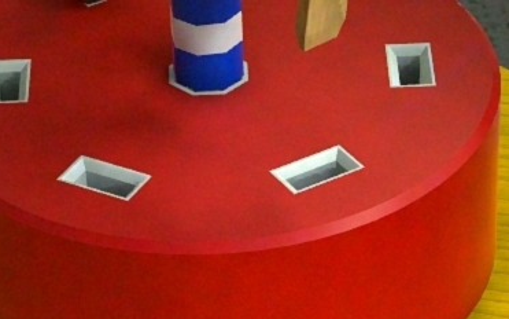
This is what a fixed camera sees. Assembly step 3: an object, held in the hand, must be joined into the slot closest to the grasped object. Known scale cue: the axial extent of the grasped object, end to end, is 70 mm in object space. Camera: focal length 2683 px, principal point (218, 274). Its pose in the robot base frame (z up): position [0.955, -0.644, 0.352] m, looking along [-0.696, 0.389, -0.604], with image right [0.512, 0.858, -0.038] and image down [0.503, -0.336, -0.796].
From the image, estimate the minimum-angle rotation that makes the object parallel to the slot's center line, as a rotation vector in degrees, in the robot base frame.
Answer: [4, -6, 0]
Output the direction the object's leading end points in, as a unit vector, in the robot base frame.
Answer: [-0.10, -0.07, -0.99]
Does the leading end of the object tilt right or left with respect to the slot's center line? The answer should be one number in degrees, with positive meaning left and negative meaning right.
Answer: 6.4
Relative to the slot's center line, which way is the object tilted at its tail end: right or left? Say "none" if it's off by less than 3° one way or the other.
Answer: Right
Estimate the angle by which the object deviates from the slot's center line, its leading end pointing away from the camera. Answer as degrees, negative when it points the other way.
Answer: 2.8
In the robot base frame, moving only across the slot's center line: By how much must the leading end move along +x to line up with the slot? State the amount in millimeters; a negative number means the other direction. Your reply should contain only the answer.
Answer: 0
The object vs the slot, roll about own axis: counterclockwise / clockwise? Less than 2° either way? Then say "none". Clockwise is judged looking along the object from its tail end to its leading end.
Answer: Counterclockwise
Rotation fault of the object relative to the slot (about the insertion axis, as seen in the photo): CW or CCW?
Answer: CCW
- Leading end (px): (317, 43)
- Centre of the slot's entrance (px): (317, 169)
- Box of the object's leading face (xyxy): [297, 33, 338, 53]
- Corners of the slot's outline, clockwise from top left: (278, 172), (337, 149), (355, 166), (296, 189)
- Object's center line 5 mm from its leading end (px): (320, 17)
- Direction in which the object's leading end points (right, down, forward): [-0.07, 0.76, 0.64]
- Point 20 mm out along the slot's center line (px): (315, 69)
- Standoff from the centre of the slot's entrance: 25 mm
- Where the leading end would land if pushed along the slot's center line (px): (320, 167)
